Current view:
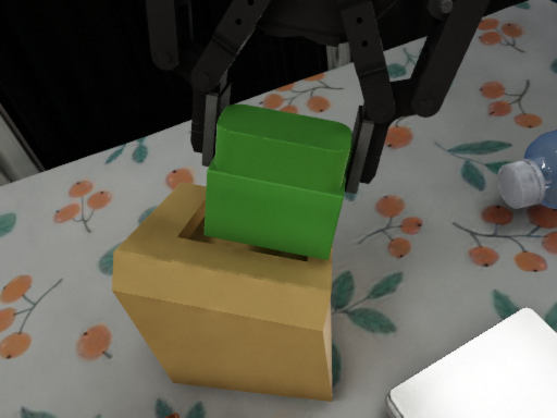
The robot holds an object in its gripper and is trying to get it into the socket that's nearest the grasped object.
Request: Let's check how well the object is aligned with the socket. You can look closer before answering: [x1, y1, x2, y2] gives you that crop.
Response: [100, 40, 420, 360]
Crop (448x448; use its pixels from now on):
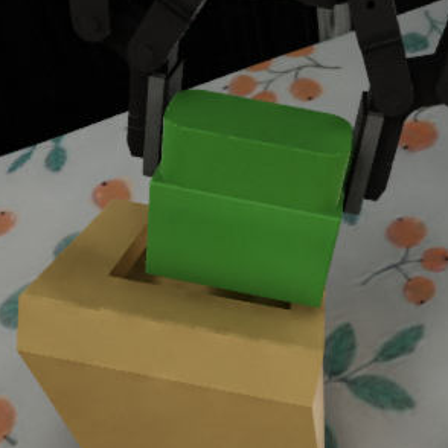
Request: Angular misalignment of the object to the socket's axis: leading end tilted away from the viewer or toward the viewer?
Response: Away
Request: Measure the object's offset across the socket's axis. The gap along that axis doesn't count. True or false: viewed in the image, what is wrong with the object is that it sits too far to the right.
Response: True
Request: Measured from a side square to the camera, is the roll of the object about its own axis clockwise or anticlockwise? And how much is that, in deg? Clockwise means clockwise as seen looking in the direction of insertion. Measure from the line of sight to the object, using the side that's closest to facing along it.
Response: 4° clockwise
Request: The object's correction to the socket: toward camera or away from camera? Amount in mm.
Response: Away from camera, 6 mm.
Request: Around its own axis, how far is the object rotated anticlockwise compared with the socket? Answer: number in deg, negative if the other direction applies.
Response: -1
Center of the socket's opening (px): (213, 258)
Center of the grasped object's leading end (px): (246, 238)
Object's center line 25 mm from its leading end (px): (254, 183)
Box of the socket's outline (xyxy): [107, 216, 299, 310]
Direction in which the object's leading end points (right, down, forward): [-0.12, 0.79, 0.60]
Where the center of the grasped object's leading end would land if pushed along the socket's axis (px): (241, 268)
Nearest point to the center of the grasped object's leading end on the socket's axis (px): (217, 228)
